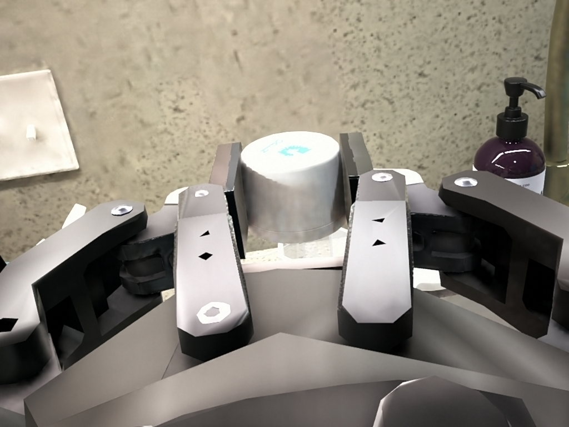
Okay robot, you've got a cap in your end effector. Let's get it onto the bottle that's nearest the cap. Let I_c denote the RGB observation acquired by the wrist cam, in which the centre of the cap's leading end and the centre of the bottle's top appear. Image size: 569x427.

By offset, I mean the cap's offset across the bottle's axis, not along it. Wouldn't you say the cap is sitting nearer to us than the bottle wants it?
No
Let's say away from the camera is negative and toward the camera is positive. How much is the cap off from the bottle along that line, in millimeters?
-2 mm
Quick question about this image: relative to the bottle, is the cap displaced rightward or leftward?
It's displaced leftward.
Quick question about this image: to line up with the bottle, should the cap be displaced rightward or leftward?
It should be displaced rightward.
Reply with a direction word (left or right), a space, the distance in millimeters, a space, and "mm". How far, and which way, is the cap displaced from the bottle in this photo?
left 6 mm
